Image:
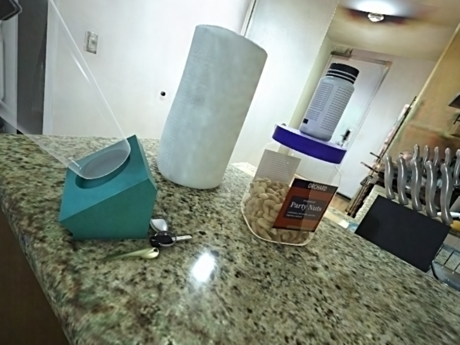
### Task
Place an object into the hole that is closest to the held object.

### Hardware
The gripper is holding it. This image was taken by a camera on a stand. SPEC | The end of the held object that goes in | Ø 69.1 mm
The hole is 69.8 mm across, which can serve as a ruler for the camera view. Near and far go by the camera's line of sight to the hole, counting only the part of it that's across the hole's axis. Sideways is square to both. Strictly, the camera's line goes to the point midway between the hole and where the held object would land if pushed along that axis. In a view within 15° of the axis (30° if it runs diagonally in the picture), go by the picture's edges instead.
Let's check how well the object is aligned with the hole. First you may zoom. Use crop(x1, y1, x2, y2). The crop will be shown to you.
crop(0, 20, 270, 290)
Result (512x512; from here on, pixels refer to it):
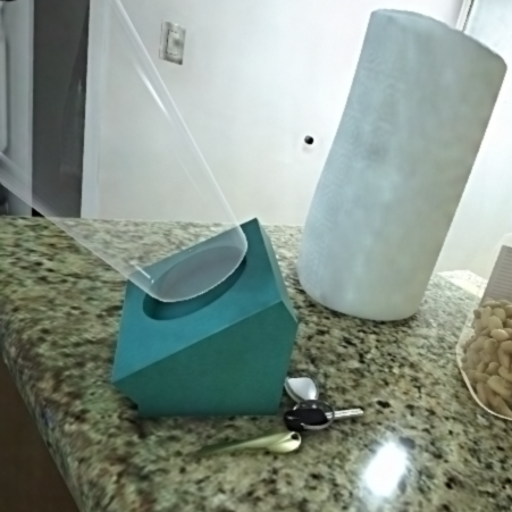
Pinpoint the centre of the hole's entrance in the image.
(195, 280)
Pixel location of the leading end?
(202, 268)
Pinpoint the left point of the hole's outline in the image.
(143, 312)
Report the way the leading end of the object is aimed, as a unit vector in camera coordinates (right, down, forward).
[0.25, 0.70, 0.67]
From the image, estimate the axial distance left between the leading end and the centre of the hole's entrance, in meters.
0.002
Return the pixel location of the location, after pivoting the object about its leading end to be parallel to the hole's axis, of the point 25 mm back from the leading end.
(179, 238)
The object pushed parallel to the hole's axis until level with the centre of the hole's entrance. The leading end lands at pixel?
(204, 270)
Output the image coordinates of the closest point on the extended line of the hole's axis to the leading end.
(193, 277)
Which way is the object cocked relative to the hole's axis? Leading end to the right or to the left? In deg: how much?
1° right
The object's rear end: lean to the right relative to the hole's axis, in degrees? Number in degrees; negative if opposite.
-1
